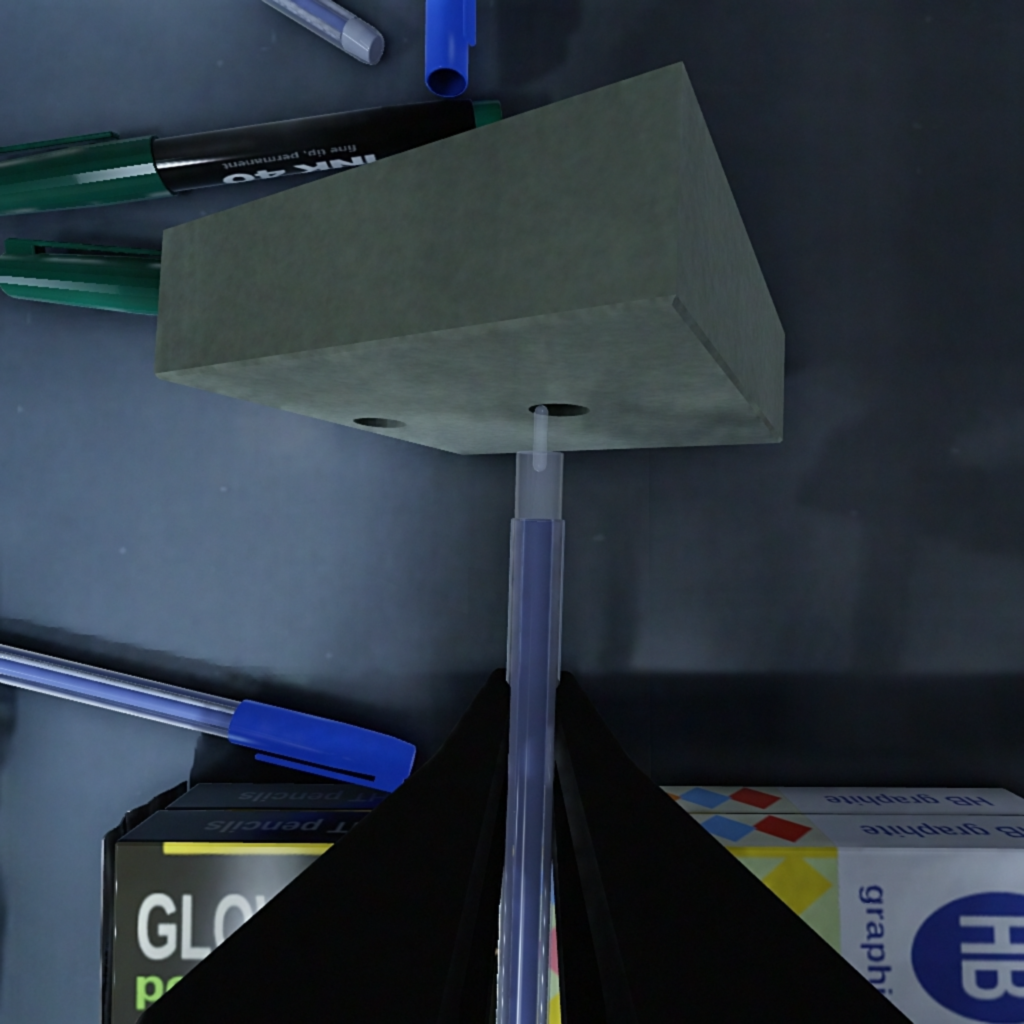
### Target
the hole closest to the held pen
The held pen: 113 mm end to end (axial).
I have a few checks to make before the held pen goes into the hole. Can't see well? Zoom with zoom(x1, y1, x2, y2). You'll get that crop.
zoom(440, 370, 700, 630)
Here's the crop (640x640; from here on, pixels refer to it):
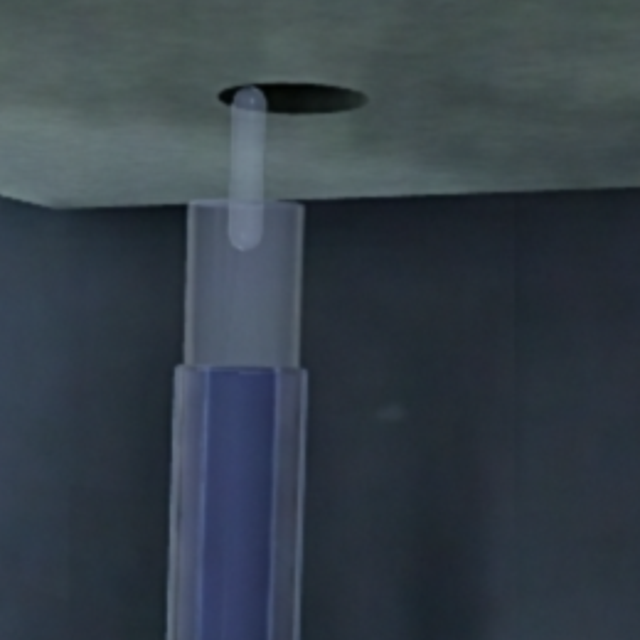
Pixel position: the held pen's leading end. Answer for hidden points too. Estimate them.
(250, 86)
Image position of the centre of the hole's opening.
(293, 99)
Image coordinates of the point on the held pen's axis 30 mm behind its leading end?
(236, 542)
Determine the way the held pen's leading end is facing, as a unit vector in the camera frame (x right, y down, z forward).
[0.03, -1.00, -0.01]
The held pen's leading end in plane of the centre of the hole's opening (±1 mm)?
Yes
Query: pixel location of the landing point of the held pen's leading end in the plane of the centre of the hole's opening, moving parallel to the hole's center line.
(250, 84)
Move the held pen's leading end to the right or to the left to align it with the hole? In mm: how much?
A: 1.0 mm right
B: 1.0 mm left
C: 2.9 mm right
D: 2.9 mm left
C
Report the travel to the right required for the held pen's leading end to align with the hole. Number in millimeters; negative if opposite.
+2.9
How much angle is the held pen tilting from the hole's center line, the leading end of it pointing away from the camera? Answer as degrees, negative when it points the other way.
-3
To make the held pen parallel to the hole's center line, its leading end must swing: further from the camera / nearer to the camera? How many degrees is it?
Further, 3°
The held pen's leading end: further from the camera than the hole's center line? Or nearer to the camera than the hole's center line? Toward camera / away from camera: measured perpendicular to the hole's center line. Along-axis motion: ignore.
Nearer
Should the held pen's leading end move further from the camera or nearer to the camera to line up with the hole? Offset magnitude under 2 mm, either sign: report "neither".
Further
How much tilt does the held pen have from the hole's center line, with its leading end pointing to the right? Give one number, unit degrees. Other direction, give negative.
0
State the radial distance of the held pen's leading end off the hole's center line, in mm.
5.3 mm
